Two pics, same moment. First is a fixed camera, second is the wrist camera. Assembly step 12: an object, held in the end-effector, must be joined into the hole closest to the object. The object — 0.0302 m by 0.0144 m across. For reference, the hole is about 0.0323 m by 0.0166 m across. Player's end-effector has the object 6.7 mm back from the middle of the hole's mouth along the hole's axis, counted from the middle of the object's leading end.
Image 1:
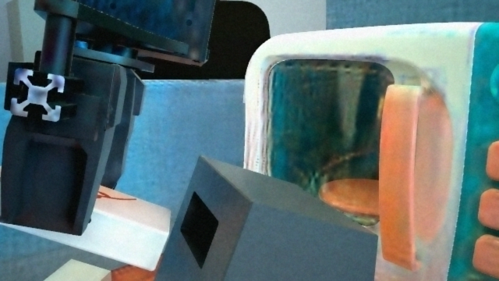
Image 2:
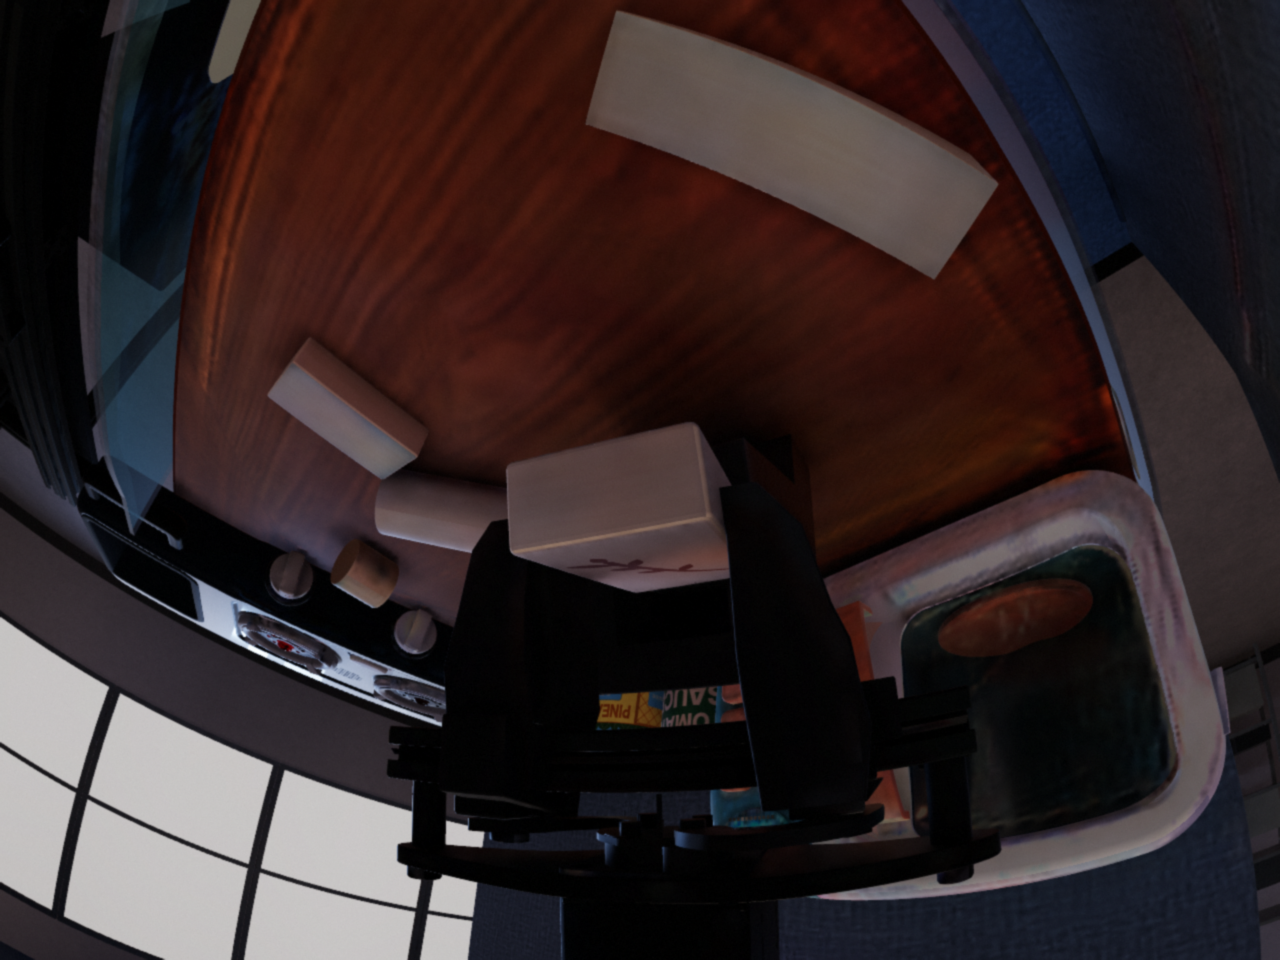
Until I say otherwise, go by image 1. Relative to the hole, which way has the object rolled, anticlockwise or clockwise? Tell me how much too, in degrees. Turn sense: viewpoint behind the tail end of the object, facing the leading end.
anticlockwise, 1 deg

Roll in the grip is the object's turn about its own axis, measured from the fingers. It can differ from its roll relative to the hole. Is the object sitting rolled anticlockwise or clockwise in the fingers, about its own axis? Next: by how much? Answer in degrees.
anticlockwise, 1 deg

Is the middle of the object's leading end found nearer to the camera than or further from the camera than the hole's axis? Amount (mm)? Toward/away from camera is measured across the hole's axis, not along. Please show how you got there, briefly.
Image 1: leading end at [163, 238], hole at [197, 226]
Image 2: leading end at [690, 554], hole at [668, 607]
Let g be the gap along the axis, d the offset away from image 1's camera, and s the offset downward in image 1
s ≈ 6.5 mm
In image 1 it looks 11.1 mm out along the axis: 0.93 g + 0.36 d - 0.01 s = 11.1
In image 2 it looks -3.4 mm out along the axis: 0.47 g - 0.72 d + 0.5 s = -3.4
Solving: g = 6.7 mm, d = 13.6 mm
So: further, 13.6 mm

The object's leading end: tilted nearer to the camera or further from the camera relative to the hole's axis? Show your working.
Leading end at [163, 238]
20 mm back along its center line: [111, 220]
If it were straight, that would be at [109, 227]
The difference has a component of 2.0 px further from the camera
At about 0.48 px/mm, that's 2.0 / 0.48 = 4.2 mm
Its tail end leans asin(4.2 / 20) = 12° that way, so its leading end points nearer to the camera
So: nearer

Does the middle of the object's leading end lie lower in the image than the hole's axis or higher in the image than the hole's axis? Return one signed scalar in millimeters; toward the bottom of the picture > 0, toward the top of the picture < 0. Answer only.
6.5

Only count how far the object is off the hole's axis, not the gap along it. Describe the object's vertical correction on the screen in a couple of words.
Move it up

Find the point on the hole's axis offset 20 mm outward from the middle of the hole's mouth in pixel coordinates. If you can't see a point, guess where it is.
[142, 213]

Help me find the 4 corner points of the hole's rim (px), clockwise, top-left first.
[194, 190], [219, 222], [201, 270], [179, 229]

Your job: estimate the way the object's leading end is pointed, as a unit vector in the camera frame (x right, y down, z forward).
[0.91, 0.36, 0.20]

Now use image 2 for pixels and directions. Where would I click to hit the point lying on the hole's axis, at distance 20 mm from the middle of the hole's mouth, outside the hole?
[626, 601]

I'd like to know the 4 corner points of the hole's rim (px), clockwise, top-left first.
[612, 585], [724, 564], [731, 632], [617, 646]

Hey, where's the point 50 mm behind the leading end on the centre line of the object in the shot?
[621, 505]

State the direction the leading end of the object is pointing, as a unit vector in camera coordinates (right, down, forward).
[0.30, 0.27, 0.91]

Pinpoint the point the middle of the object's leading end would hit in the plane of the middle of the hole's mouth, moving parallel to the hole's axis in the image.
[702, 558]

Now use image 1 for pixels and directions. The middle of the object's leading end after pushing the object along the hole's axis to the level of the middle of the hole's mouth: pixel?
[180, 241]
